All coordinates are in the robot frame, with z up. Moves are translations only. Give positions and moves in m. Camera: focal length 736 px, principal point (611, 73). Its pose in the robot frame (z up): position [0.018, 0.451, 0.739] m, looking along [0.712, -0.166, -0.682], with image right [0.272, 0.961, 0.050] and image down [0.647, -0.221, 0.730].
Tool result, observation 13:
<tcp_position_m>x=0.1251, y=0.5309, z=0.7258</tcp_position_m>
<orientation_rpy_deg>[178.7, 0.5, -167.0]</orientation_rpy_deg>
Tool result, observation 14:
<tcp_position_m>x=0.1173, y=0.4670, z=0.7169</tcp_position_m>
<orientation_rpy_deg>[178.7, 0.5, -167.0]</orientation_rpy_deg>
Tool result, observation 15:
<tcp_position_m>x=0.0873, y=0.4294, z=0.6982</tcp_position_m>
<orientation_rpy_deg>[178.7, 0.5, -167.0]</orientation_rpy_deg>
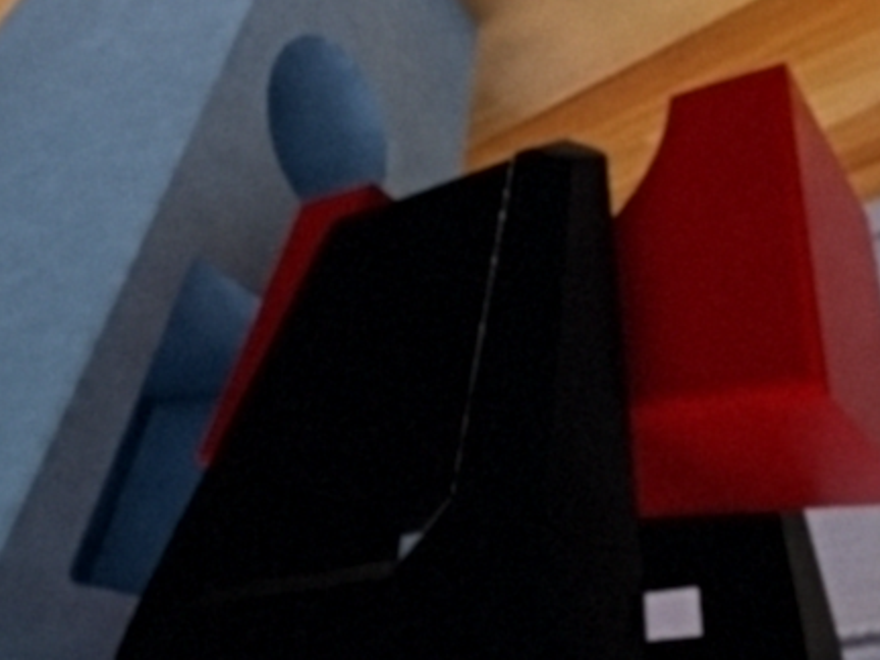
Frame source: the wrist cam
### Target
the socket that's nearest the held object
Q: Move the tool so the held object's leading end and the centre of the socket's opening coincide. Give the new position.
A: x=0.0862, y=0.4185, z=0.7058
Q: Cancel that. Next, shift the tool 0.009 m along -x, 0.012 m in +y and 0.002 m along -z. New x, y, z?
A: x=0.0783, y=0.4414, z=0.6962
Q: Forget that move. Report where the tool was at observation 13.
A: x=0.1251, y=0.5309, z=0.7258
